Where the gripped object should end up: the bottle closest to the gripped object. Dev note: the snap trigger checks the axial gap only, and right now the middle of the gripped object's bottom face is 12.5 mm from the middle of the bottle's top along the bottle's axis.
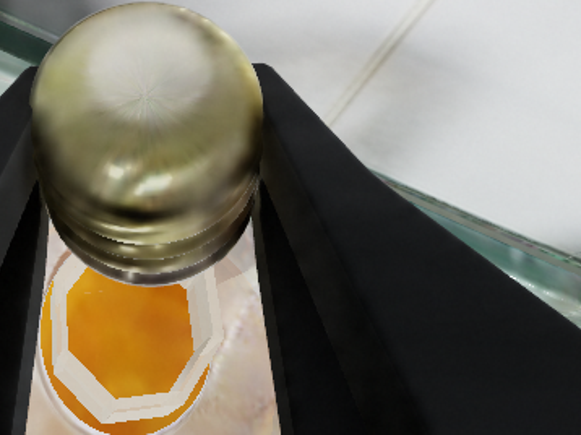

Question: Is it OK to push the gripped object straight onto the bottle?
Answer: Not yet. Swing the gripped object's top 8° right and 5° down in the image, pivoting on its leading end. Move the gripped object 13.7 mm down in the image. Then push it straight on.
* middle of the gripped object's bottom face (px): (149, 166)
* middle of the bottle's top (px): (139, 305)
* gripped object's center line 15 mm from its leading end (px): (149, 113)
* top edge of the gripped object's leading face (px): (148, 67)
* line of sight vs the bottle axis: 12°
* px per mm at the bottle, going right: 7.4
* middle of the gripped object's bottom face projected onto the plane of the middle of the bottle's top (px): (138, 195)
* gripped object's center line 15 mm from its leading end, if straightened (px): (166, 124)
